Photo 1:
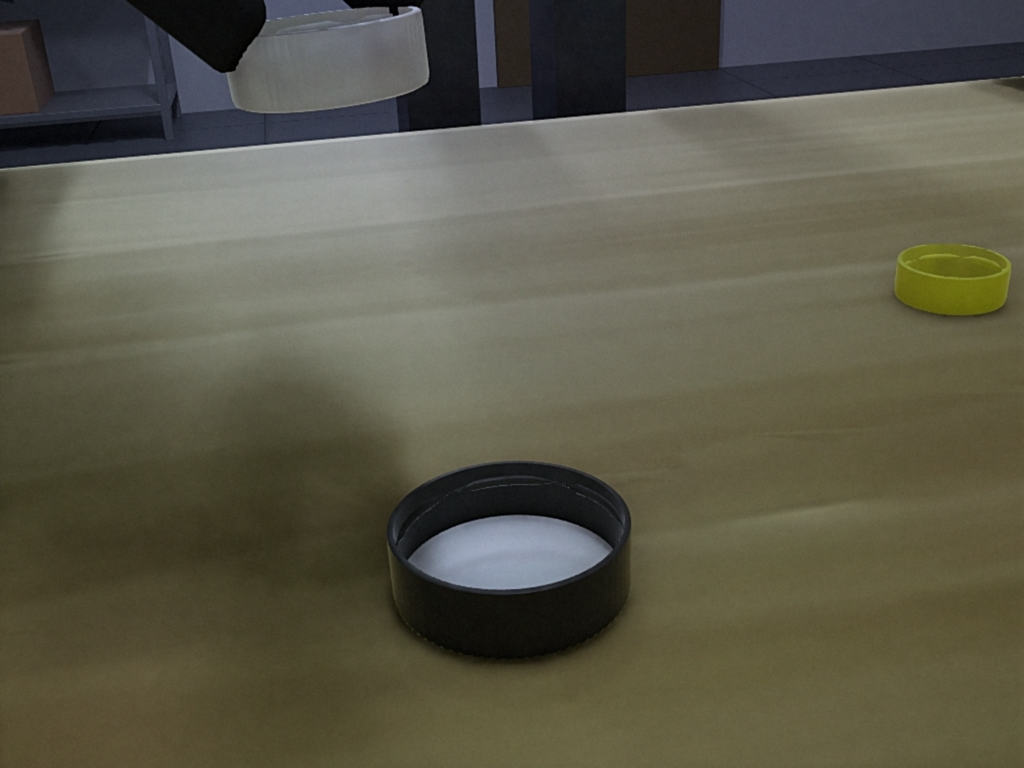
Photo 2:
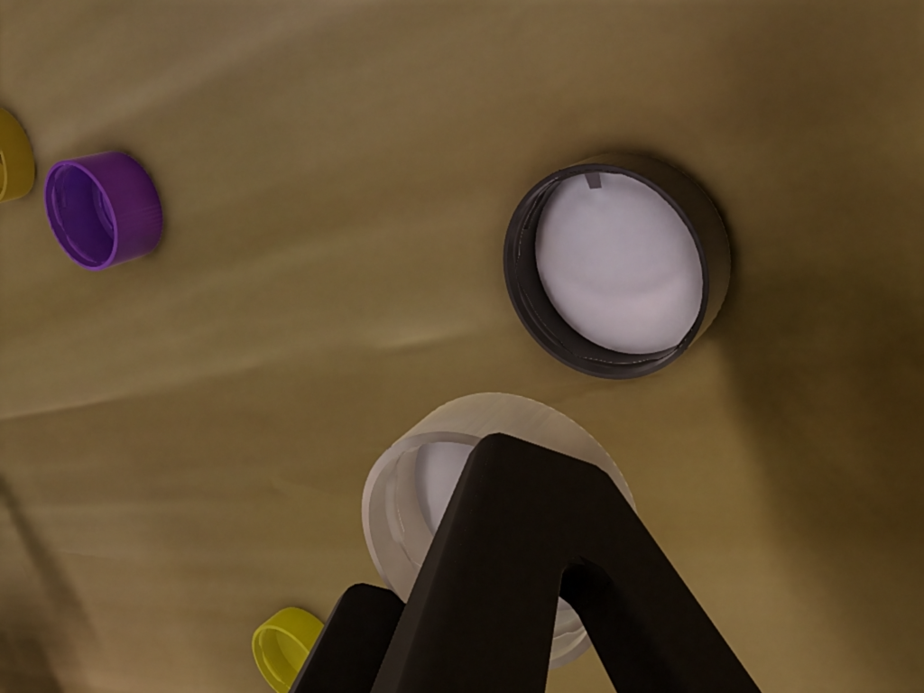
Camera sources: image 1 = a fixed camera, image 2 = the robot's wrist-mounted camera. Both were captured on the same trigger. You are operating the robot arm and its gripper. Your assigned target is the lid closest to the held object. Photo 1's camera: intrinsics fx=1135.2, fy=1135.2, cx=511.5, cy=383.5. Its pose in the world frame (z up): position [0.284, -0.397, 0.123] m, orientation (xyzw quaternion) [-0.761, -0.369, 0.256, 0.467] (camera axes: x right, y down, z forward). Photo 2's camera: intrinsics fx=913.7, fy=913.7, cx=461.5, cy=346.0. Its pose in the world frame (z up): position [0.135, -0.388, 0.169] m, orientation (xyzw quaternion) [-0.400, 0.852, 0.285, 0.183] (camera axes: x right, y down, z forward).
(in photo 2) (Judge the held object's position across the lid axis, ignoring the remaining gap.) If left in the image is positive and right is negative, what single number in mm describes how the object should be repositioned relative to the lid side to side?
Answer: +24 mm

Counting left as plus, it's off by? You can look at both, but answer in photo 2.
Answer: -24 mm

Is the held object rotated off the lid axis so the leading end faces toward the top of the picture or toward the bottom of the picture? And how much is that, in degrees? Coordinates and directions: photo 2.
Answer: up, 2°

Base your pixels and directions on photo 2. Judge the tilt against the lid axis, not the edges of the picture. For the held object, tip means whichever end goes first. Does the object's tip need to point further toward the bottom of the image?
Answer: Yes

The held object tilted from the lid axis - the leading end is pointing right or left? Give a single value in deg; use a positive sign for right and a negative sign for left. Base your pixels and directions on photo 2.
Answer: -4

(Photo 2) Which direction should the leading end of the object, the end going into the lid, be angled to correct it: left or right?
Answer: right

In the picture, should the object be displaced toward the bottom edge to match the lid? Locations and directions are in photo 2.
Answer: No

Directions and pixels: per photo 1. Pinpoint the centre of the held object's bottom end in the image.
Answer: (332, 94)

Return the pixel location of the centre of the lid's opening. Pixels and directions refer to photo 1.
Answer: (508, 520)

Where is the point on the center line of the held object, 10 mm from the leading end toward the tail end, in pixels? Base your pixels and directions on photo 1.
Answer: (321, 26)

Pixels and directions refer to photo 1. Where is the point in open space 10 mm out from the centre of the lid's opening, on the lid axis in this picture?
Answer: (506, 471)

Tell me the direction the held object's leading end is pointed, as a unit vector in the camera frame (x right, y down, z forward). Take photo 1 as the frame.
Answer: [0.10, 0.91, 0.40]

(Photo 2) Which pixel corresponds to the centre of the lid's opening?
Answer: (599, 275)

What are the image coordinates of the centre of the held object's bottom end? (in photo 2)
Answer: (519, 505)

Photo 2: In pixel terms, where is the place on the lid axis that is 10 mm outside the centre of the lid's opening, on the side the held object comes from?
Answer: (576, 291)

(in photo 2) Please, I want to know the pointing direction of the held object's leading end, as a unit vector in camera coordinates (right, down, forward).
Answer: [0.48, -0.38, 0.79]

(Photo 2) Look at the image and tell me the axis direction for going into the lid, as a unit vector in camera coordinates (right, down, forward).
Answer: [0.54, -0.34, 0.77]

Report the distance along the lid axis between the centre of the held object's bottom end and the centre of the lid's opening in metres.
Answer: 0.074 m

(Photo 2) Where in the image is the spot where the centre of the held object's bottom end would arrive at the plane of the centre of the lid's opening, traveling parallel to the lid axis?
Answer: (722, 310)

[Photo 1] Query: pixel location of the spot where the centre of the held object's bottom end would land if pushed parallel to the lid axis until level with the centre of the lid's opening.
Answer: (379, 506)

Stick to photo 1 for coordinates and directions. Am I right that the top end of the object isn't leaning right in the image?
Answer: Yes

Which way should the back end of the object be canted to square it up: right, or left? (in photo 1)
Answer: It should be canted right.
